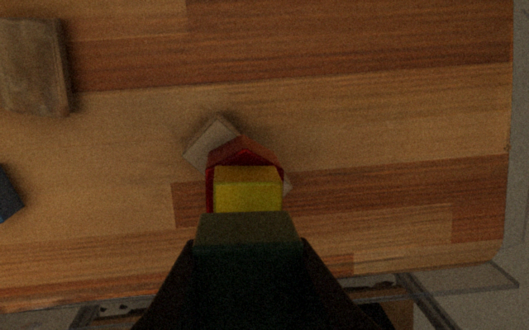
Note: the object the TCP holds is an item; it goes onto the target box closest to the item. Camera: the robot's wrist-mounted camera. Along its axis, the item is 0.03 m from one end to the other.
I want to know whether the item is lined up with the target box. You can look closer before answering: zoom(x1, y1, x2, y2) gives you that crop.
zoom(110, 110, 330, 330)
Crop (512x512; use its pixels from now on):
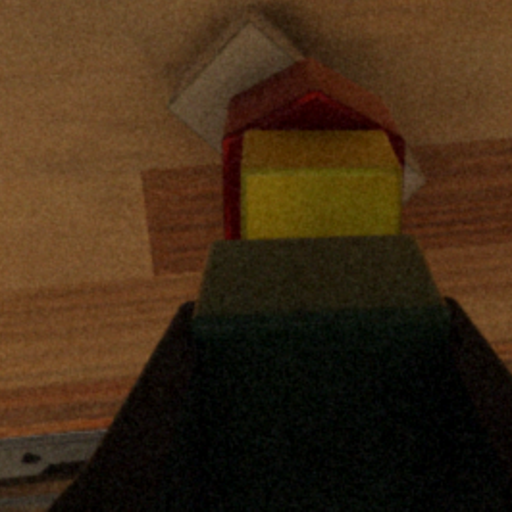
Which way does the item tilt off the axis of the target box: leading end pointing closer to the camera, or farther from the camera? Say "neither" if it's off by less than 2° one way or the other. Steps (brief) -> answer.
If it were straight, the item would be seen about 25° from end-on
It's seen about 22° from end-on
Its back end leans 25 - 22 = 3° closer to the camera, so its leading end points farther from the camera
So: Farther
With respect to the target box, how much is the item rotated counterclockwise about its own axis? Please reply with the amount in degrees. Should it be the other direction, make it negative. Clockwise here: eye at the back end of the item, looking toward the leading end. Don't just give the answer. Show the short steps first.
Across its leading end, its midline runs from (212, 335) to (417, 327)
Matched to the target box, that would run from (212, 331) to (417, 331)
So it's rolled about 2° counterclockwise
So: 2
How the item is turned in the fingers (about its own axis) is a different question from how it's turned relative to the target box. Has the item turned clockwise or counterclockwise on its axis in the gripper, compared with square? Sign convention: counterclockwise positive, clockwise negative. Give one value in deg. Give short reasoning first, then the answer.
Across its leading end, its midline runs from (212, 335) to (417, 327)
Square in the fingers, that would run from (212, 333) to (417, 330)
So it's rolled about 1° counterclockwise
So: 1
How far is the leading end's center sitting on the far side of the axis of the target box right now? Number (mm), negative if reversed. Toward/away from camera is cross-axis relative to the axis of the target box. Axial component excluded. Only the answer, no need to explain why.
-2.1
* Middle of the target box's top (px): (322, 248)
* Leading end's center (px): (315, 331)
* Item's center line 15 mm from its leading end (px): (319, 376)
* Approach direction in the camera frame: [-0.09, -0.24, 0.97]
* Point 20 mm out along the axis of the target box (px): (329, 292)
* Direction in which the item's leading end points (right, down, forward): [-0.07, -0.19, 0.98]
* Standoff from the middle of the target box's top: 38.3 mm
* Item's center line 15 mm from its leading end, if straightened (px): (321, 382)
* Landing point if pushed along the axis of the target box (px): (305, 238)
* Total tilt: 3°
